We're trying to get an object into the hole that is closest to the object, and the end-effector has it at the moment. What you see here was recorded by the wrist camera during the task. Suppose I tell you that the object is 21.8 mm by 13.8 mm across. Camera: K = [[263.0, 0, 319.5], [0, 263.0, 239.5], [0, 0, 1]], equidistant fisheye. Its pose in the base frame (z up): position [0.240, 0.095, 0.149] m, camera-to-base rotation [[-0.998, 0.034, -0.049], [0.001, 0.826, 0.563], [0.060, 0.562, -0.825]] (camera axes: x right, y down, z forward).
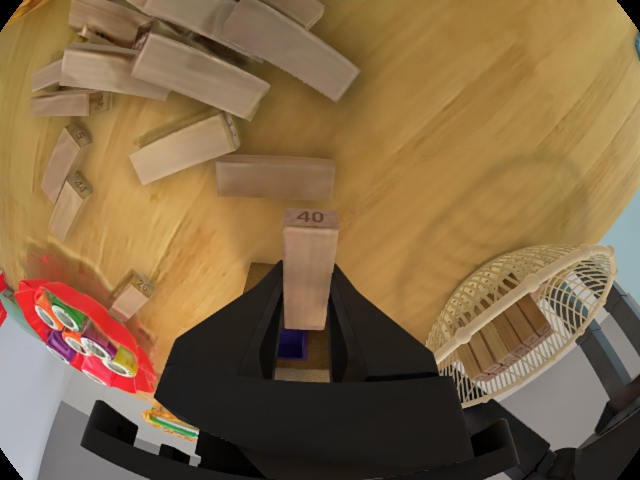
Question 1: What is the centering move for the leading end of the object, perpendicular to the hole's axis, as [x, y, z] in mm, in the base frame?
[13.3, -1.5, 11.9]
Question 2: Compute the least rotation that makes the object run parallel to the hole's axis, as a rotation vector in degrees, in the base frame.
[1, 0, -2]
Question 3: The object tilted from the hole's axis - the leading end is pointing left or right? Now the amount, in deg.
Right, 2°
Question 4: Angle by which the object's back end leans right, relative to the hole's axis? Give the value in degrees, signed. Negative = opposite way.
-2
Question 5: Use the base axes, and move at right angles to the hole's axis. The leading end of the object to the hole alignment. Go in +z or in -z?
+z
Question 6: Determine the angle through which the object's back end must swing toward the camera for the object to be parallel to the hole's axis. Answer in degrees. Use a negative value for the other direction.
-1
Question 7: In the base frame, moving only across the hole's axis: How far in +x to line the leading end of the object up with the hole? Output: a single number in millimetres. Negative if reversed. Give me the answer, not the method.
13
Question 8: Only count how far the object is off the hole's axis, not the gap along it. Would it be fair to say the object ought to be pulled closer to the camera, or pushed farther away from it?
pulled
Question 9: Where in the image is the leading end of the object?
[304, 320]
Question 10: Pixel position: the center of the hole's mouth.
[279, 343]
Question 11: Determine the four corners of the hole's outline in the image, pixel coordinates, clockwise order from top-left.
[258, 328], [303, 331], [303, 358], [254, 354]
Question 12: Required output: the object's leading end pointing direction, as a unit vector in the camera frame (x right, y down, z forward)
[-0.08, 0.81, 0.58]
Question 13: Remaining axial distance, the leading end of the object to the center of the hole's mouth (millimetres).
7 mm
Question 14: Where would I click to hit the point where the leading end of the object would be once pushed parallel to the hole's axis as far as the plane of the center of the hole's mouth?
[303, 327]
